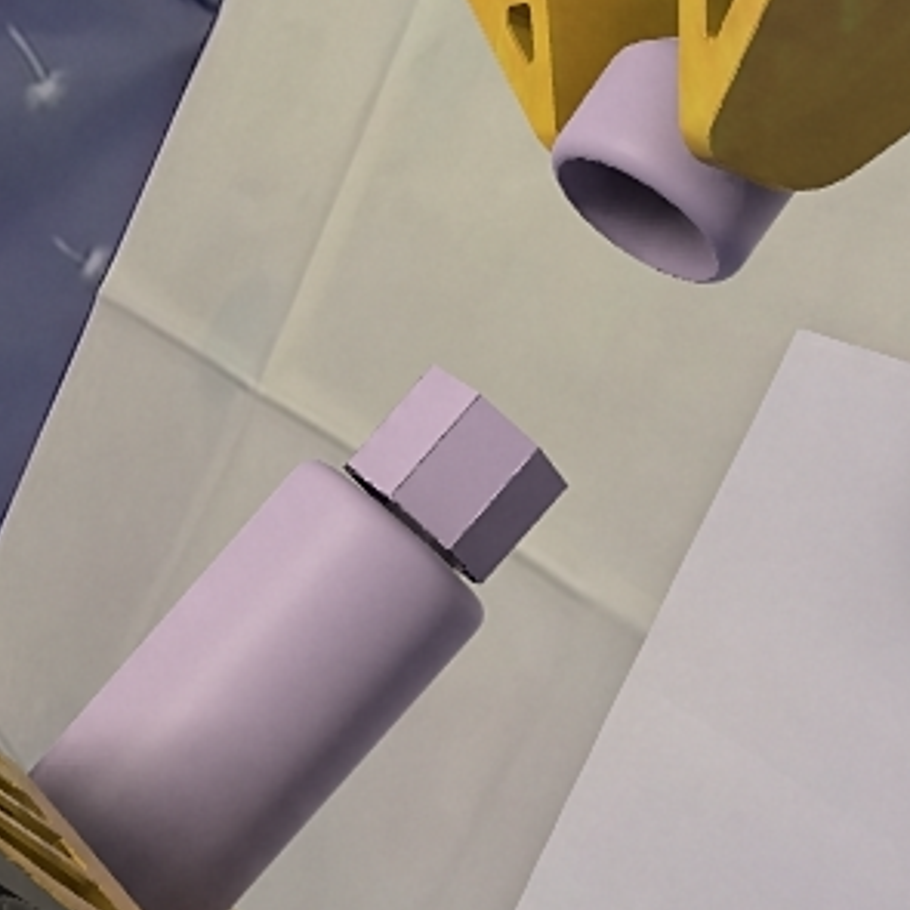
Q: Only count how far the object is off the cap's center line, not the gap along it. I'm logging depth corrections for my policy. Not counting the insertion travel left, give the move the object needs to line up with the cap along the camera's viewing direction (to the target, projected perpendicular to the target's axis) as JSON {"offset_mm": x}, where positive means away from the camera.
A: {"offset_mm": 12.2}
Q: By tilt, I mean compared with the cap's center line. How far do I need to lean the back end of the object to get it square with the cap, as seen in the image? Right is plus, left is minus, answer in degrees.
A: 6.3°
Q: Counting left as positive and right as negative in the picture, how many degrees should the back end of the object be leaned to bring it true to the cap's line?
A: -6.3°
